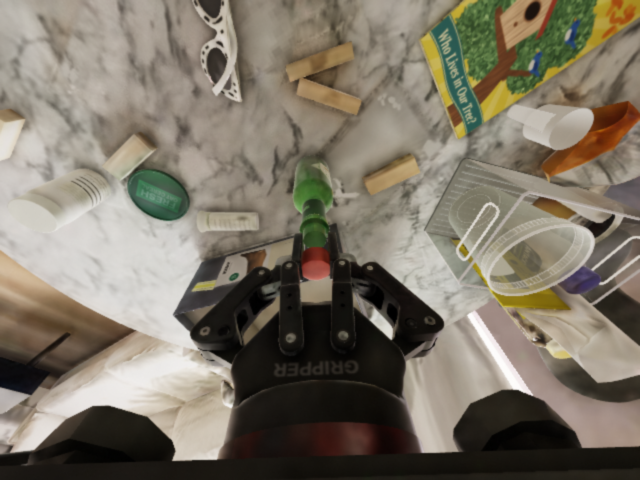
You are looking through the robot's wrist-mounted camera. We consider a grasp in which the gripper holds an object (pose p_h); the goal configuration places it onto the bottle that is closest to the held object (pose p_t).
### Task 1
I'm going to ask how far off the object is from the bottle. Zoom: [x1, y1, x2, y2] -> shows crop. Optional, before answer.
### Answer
[260, 200, 360, 300]
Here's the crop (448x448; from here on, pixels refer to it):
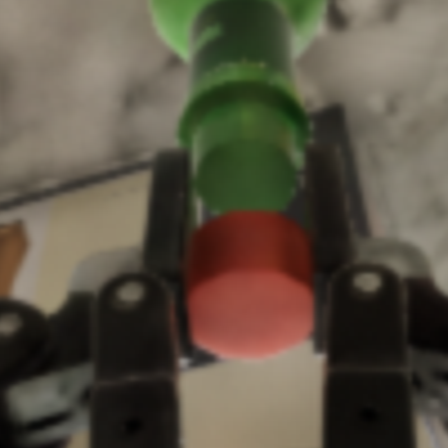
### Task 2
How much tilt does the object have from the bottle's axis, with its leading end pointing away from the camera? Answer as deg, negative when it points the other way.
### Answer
-3
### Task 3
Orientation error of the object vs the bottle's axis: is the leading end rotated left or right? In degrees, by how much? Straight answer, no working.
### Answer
0°
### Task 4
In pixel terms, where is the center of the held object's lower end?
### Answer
[249, 257]
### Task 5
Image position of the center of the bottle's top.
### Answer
[245, 182]
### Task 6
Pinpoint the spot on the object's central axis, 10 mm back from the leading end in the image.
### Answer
[251, 297]
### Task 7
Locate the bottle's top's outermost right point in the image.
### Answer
[298, 180]
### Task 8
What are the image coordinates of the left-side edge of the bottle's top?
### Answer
[193, 183]
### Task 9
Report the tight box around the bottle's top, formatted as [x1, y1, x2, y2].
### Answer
[194, 139, 297, 222]
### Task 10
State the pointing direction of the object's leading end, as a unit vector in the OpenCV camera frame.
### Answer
[-0.04, -0.64, 0.77]
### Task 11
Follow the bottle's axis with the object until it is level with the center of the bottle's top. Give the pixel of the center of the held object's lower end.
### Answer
[247, 184]
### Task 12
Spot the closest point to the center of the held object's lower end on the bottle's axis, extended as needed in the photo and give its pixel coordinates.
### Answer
[247, 254]
